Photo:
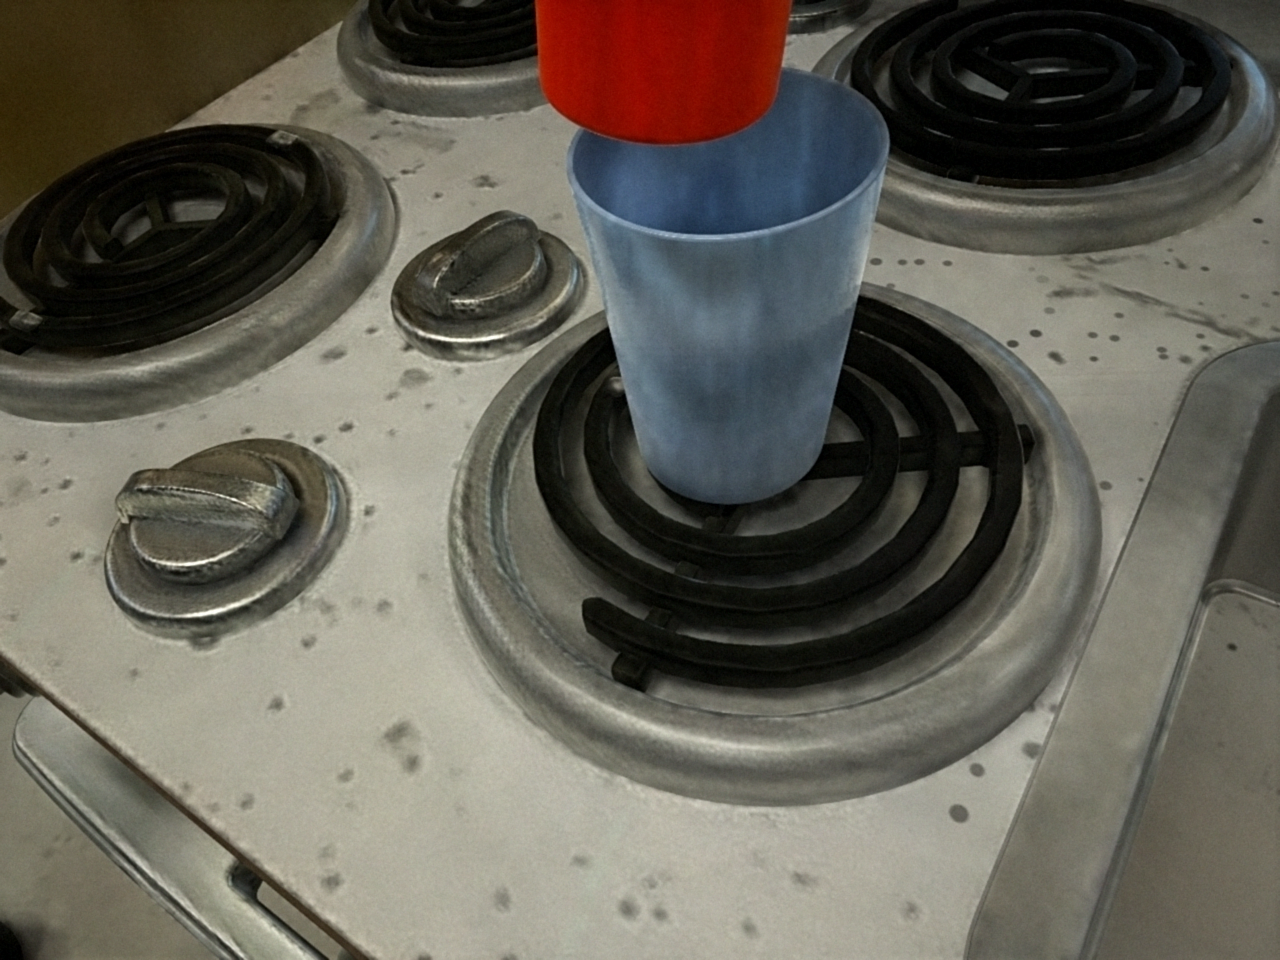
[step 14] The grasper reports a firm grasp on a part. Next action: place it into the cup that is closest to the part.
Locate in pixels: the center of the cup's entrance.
(725, 143)

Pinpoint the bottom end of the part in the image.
(658, 88)

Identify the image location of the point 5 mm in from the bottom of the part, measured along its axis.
(660, 53)

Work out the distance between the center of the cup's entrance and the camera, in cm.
14.6 cm

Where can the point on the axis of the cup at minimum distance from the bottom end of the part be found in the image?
(721, 75)

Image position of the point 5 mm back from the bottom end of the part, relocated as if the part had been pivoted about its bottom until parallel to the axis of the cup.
(654, 53)

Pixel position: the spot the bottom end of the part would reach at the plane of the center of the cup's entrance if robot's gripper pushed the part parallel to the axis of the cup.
(665, 156)

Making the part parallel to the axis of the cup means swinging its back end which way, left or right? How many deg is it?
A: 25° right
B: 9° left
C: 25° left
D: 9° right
B

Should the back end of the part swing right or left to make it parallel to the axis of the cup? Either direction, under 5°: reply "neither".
left

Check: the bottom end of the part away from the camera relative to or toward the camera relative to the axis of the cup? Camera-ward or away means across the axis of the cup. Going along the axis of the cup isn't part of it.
toward

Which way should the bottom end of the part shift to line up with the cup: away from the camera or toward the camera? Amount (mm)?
1.8 mm away
